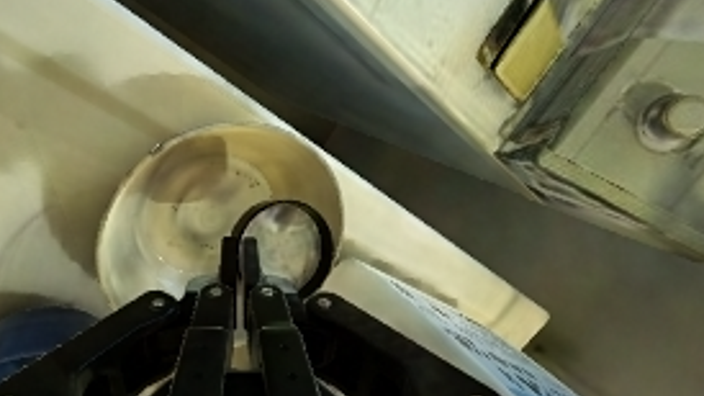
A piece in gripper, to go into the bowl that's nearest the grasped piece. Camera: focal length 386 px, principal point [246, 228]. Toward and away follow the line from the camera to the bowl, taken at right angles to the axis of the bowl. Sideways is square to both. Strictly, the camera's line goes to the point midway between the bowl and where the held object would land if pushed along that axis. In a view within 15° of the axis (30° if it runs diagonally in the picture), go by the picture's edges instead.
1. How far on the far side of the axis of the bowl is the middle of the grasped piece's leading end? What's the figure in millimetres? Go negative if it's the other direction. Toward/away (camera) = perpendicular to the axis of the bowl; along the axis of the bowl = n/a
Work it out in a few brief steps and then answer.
Leading end at [275, 249], bowl at [232, 251]
Gap along the axis ≈ 25.2 mm
Pushed straight in, it lands at [257, 227]
Its miss has a component of 5.7 px nearer to the camera
Scale that way ≈ 1.52 px/mm
Offset = 5.7 / 1.52 = 3.8 mm
=> -3.8
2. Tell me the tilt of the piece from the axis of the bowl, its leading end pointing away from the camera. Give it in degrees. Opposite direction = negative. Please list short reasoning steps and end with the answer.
Leading end at [275, 249]
10 mm back along its center line: [284, 252]
If it were straight, that would be at [284, 259]
The difference has a component of 4.6 px nearer to the camera
At about 1.67 px/mm, that's 4.6 / 1.67 = 2.8 mm
Its rear end leans asin(2.8 / 10) = 16° that way, so its leading end points further from the camera
=> +16
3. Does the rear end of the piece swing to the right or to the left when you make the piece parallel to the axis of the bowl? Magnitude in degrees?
10° left
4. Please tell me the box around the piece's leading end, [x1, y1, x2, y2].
[227, 198, 320, 298]
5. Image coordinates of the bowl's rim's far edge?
[285, 321]
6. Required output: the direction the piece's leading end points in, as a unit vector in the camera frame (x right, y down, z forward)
[-0.32, -0.11, 0.94]
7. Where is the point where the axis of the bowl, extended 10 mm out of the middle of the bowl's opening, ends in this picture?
[238, 261]
